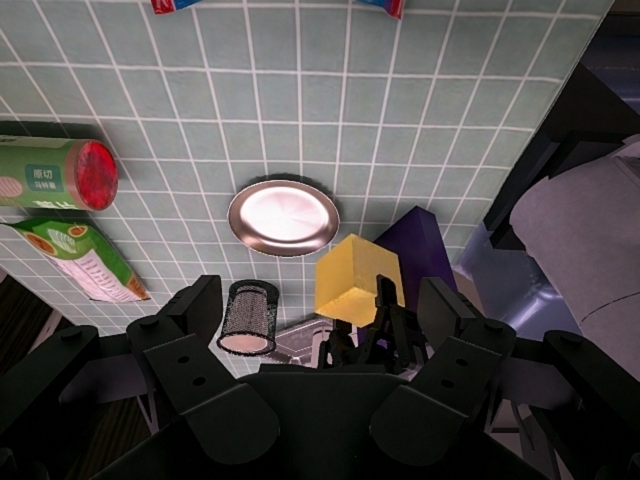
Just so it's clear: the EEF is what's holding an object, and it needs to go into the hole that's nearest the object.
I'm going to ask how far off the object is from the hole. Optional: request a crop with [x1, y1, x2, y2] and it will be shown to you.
[290, 250, 450, 410]
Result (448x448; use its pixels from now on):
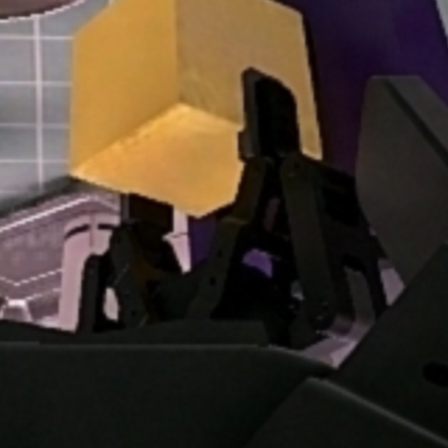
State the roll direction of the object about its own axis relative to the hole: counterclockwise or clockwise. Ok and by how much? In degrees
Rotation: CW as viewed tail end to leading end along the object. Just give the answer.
clockwise, 2 degrees
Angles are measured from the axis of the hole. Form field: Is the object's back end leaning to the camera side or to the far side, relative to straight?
The back end leans 3° to the camera side.
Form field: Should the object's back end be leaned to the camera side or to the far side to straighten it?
The back end should be leaned 3° to the far side.
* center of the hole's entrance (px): (262, 124)
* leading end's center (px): (250, 116)
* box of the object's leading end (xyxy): [190, 12, 324, 218]
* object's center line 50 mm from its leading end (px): (159, 79)
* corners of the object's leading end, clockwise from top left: (190, 82), (302, 12), (324, 158), (198, 218)
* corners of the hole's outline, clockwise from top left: (204, 93), (308, 17), (335, 163), (217, 230)
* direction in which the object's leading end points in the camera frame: [0.81, 0.37, 0.45]
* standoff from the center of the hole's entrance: 10 mm
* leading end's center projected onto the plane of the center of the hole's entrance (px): (267, 122)
